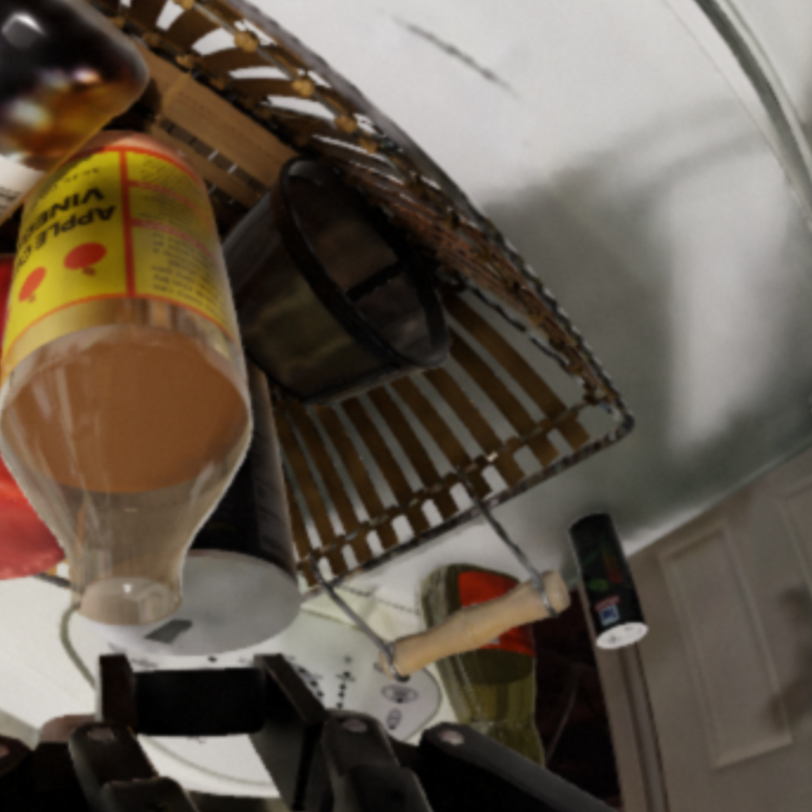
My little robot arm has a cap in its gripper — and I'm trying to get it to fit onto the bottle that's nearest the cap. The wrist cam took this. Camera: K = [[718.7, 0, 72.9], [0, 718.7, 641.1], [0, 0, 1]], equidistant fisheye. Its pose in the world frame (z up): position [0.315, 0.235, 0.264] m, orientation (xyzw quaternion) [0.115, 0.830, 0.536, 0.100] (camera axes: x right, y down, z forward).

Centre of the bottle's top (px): (126,602)
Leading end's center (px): (197,670)
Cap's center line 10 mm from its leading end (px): (198,715)
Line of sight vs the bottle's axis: 62.9°
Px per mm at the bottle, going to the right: 4.3
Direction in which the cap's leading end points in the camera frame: [-0.02, -1.00, 0.07]
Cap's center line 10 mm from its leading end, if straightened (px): (197,712)
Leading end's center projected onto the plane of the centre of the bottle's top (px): (195,605)
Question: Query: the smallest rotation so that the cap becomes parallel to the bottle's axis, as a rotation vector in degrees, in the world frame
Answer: [20, -3, 0]
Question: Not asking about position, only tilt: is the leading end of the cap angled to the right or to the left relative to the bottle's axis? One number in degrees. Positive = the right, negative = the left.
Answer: -1.1
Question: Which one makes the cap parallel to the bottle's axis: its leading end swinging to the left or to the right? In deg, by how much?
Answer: Right, 1.1°
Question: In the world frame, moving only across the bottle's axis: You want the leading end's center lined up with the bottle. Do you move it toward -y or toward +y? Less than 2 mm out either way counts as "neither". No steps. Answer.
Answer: -y
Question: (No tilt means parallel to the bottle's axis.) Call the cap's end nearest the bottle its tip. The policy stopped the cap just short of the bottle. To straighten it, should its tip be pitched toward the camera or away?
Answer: Its tip should be pitched away from the camera.
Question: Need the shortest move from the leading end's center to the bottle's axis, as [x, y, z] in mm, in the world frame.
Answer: [15.4, -4.5, 0.0]
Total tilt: 20.1°
